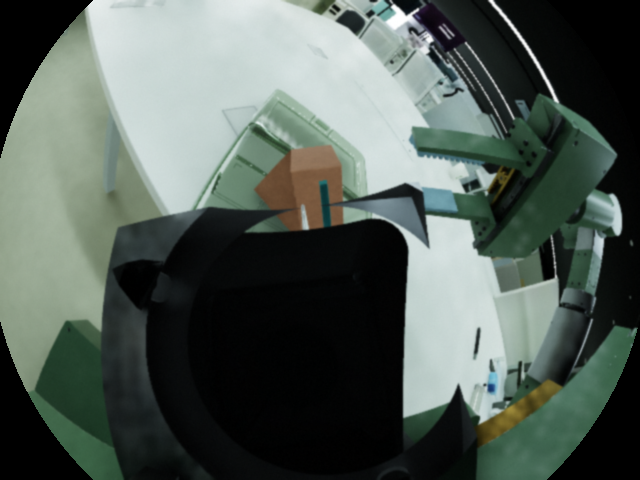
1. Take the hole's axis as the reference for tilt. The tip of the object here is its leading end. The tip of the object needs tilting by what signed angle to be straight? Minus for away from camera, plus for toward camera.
-24.3°
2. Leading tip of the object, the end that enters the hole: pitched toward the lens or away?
Toward the lens
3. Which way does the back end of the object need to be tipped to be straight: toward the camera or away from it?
The back end needs to be tipped toward the camera.
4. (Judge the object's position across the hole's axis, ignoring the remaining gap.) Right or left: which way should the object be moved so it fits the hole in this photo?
right
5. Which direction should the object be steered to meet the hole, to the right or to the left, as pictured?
It should be steered to the right.
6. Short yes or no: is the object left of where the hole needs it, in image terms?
Yes
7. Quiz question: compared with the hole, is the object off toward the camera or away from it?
Toward it
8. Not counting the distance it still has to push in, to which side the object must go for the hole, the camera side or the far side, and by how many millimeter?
To the far side, 7 mm.
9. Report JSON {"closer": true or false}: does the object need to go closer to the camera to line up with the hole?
{"closer": false}
